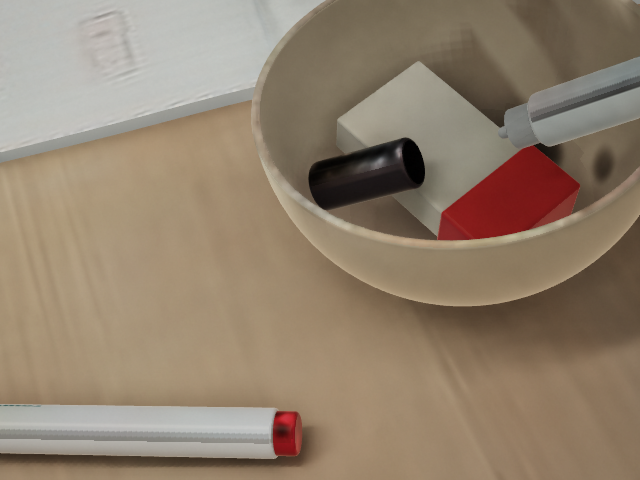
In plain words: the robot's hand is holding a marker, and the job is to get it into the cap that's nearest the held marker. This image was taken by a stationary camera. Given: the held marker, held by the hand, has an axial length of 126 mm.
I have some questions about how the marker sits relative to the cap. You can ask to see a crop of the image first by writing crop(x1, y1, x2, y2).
crop(280, 0, 640, 360)
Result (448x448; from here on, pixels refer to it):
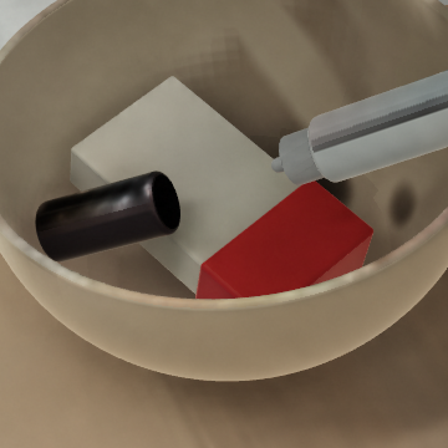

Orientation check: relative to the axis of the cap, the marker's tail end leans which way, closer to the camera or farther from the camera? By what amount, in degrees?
7° closer

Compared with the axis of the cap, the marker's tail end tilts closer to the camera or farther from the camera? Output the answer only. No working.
closer

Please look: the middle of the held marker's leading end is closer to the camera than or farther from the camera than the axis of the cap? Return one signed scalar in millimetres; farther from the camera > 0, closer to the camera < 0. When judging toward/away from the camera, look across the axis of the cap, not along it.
4.5

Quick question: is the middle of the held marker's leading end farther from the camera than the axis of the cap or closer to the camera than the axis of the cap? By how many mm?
4.5 mm farther
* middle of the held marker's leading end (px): (272, 167)
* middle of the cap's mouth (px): (166, 201)
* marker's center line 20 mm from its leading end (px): (352, 140)
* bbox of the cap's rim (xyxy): [153, 174, 179, 229]
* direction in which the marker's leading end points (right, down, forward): [-0.77, 0.24, 0.59]

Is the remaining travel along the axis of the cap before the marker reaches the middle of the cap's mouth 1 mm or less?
no
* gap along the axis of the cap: 24.8 mm
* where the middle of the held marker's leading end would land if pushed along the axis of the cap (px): (173, 193)
